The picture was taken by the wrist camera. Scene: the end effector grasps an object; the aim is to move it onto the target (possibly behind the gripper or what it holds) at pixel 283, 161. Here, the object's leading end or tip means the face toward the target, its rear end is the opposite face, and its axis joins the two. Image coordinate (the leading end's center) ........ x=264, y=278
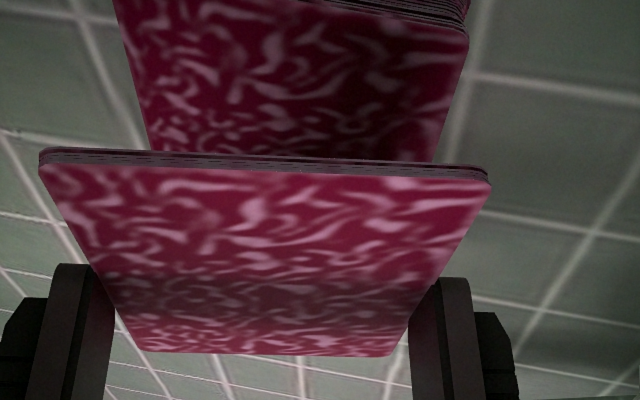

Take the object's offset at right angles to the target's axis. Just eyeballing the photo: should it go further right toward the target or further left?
It should go further left.
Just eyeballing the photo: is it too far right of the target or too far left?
It's too far right.
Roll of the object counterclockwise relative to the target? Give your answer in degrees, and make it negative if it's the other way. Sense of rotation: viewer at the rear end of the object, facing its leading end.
-2
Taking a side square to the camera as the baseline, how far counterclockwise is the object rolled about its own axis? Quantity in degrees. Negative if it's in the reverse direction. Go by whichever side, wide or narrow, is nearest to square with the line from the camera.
0
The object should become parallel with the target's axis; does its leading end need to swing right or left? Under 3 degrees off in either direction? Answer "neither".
right
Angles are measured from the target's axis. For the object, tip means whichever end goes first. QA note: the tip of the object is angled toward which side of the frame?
Left
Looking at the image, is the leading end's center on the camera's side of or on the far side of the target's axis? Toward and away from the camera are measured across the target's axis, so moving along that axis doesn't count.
camera's side
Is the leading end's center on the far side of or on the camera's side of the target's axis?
camera's side
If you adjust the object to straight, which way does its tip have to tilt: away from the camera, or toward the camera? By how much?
Away from the camera, 3 degrees
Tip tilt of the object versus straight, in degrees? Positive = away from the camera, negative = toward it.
-3°
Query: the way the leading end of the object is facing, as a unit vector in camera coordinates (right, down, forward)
[0.01, -0.89, 0.45]
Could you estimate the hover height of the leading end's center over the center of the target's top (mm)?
27 mm
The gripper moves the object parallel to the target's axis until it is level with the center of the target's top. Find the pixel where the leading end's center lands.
x=296, y=154
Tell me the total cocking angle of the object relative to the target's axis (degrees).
12 degrees
